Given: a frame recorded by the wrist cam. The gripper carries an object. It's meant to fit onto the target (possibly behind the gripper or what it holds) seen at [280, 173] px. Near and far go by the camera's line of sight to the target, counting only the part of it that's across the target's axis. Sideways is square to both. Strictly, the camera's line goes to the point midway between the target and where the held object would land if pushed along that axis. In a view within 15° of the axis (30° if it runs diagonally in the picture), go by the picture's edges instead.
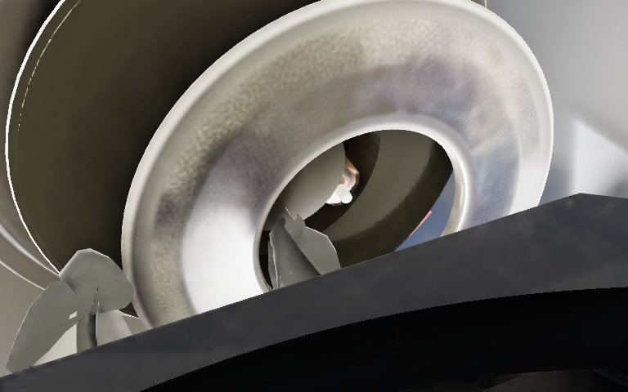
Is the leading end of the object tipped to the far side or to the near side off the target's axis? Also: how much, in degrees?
2° to the far side
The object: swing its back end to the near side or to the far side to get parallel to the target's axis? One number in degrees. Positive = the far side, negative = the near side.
2
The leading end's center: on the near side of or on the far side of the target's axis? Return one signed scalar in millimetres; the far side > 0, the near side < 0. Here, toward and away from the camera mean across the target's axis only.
26
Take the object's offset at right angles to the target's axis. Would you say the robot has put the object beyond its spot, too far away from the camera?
Yes
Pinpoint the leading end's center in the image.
(360, 223)
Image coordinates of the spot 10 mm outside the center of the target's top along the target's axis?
(292, 193)
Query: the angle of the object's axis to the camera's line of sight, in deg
45
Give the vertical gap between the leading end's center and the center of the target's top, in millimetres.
9
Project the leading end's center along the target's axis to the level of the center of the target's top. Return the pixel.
(348, 207)
